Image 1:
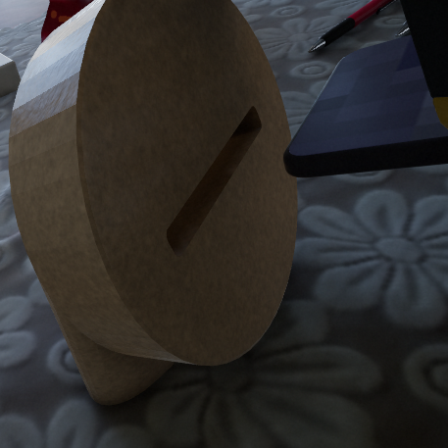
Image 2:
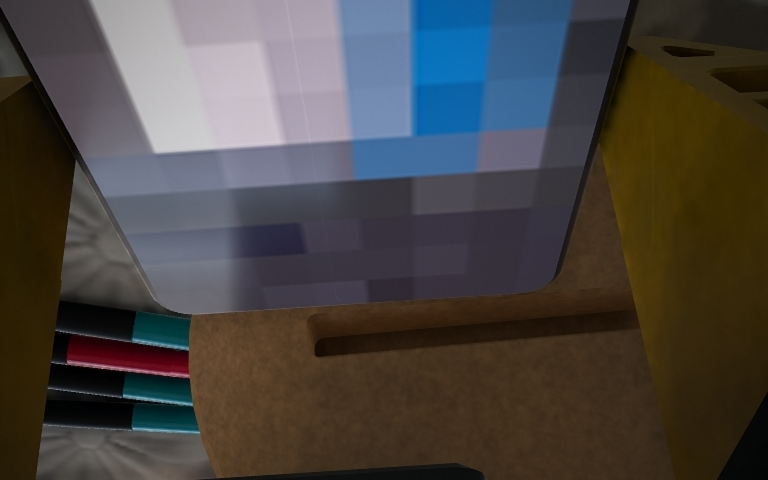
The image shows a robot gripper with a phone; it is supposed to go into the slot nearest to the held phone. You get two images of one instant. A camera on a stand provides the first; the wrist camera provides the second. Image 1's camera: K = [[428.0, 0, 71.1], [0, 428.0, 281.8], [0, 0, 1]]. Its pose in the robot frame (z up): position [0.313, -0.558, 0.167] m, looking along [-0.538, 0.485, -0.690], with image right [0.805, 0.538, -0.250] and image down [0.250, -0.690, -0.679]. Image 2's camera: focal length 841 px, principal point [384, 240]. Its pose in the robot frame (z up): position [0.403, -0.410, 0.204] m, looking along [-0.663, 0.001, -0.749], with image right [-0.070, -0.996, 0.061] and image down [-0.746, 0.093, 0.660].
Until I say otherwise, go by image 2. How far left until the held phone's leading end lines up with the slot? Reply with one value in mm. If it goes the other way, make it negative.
-27

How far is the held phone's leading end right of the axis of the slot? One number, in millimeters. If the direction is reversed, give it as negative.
-27

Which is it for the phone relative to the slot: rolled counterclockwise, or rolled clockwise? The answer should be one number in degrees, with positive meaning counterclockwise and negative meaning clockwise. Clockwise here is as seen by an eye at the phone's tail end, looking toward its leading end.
-1

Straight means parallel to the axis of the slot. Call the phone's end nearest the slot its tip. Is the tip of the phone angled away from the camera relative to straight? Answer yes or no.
no

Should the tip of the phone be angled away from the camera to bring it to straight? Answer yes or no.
yes

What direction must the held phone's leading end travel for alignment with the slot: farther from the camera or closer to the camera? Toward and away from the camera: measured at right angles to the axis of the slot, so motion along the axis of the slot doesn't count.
Farther

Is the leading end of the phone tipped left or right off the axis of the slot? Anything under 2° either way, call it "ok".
ok

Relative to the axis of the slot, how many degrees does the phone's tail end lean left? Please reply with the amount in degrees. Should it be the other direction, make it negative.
0
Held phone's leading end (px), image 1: [313, 110]
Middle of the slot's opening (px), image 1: [220, 172]
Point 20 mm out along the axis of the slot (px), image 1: [279, 158]
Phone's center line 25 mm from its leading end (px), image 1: [406, 91]
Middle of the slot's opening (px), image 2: [487, 319]
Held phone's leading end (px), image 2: [358, 292]
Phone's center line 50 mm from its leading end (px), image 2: [338, 126]
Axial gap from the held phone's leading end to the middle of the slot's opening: 24 mm
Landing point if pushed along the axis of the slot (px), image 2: [365, 334]
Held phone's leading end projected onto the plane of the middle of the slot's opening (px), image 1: [246, 130]
